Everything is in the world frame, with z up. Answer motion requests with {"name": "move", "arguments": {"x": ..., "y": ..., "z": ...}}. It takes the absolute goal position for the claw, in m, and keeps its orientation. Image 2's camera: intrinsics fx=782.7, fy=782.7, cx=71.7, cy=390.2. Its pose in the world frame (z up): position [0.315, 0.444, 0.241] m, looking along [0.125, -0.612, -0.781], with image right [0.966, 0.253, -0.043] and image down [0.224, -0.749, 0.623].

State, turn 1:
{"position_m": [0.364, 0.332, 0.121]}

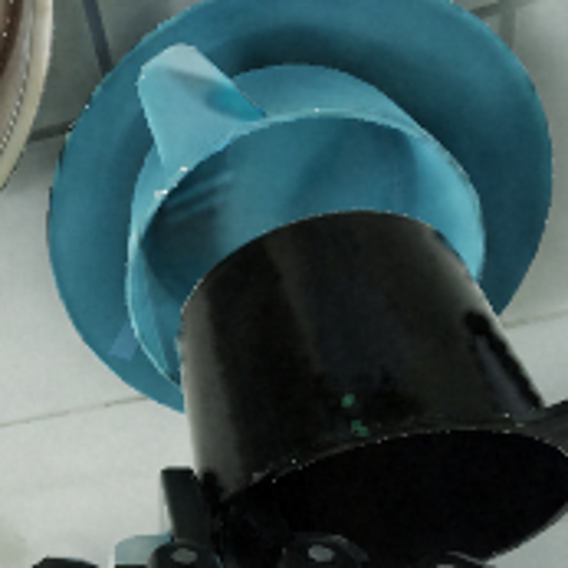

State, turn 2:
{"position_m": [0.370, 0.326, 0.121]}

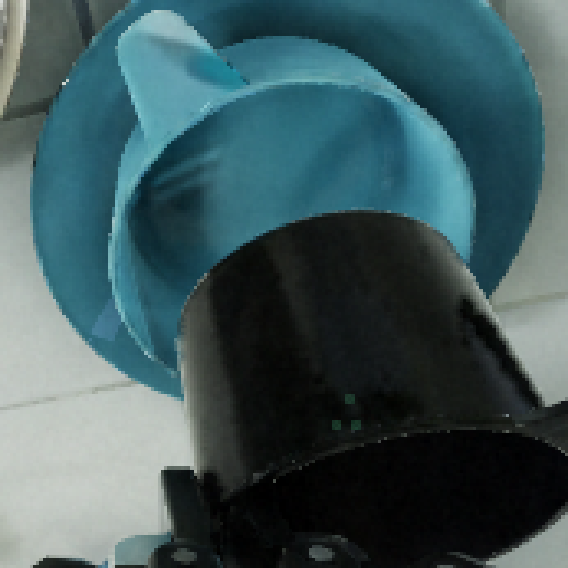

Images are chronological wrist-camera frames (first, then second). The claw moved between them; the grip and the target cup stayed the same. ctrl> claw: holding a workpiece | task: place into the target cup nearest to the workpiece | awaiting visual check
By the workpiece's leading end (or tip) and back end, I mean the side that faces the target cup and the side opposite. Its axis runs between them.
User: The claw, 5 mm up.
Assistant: {"name": "move", "arguments": {"x": 0.370, "y": 0.326, "z": 0.126}}

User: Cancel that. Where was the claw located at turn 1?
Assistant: [0.364, 0.332, 0.121]
